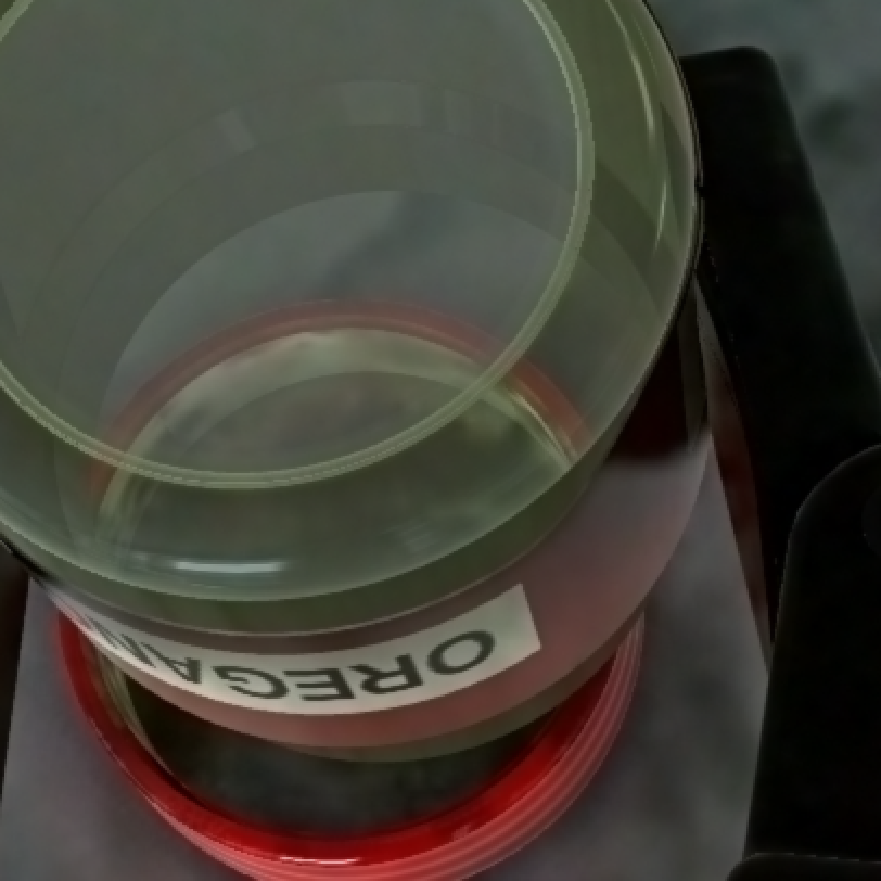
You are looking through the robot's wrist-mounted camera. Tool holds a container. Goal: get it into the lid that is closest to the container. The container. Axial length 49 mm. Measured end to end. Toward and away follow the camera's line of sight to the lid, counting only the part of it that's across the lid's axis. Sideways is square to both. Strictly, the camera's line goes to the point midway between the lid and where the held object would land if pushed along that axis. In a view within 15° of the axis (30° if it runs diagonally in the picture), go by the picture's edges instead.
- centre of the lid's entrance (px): (332, 565)
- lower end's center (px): (379, 461)
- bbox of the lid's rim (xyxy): [77, 317, 602, 838]
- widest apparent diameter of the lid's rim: 540 px
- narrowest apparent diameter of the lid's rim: 515 px
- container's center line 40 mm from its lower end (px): (277, 229)
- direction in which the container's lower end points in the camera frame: [0.22, 0.46, 0.86]
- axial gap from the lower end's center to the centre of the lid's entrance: 21.1 mm
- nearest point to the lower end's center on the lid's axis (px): (277, 475)
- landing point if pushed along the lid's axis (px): (425, 553)
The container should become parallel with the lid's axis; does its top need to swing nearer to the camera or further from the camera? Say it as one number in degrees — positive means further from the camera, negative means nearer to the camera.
1
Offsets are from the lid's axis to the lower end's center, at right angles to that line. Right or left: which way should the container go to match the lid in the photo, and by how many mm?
Left, 6.5 mm
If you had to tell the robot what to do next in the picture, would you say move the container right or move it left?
I'd say move it left.
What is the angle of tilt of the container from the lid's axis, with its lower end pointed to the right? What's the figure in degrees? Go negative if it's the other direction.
-1
